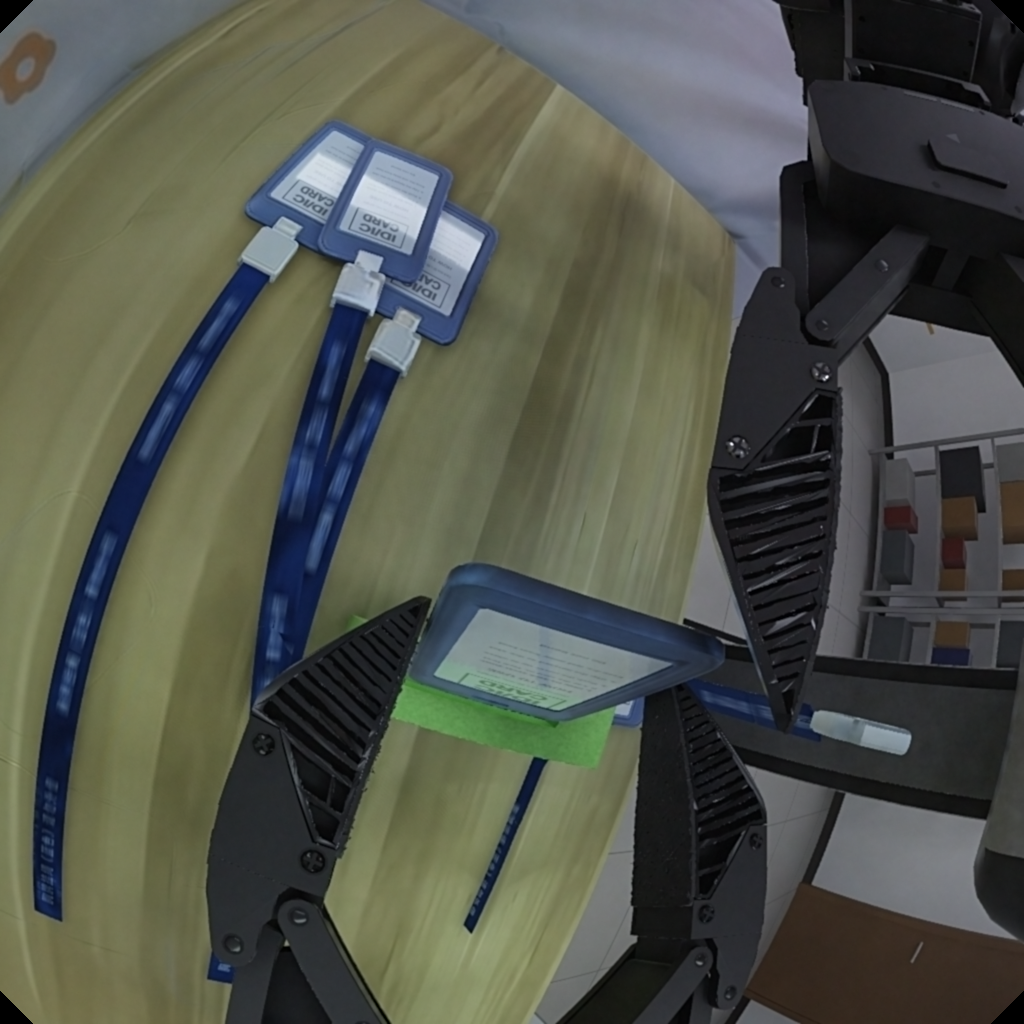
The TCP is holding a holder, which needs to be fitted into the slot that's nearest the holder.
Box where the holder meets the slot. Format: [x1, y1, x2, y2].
[190, 504, 710, 1024]
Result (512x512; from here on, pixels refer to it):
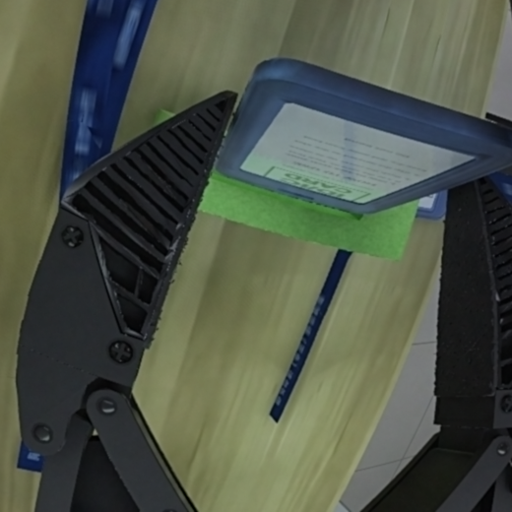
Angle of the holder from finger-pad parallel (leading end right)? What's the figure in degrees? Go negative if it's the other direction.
0
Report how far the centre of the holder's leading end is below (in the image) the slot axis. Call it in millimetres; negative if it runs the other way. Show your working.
Leading end at (292, 191), slot at (284, 188)
Gap along the axis ≈ 4.2 mm
Pushed straight in, it lands at (290, 189)
Its miss has a component of 1.0 px down in the image
Scale that way ≈ 2.27 px/mm
Offset = 1.0 / 2.27 = 0.4 mm
So: 0.4
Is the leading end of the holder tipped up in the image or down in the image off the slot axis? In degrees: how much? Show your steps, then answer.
Leading end at (292, 191)
50 mm back along its center line: (329, 167)
If it were straight, that would be at (317, 218)
The difference has a component of 48.8 px up in the image
At about 3.03 px/mm, that's 48.8 / 3.03 = 16.1 mm
Its back end leans asin(16.1 / 50) = 19° that way, so its leading end points down in the image
So: down, 19°
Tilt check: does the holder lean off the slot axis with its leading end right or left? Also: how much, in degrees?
left, 5°
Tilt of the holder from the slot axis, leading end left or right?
left
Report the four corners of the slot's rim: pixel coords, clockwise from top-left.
(204, 149), (368, 198), (361, 221), (196, 173)
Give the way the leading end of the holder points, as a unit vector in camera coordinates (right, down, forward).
[-0.28, 0.50, 0.82]
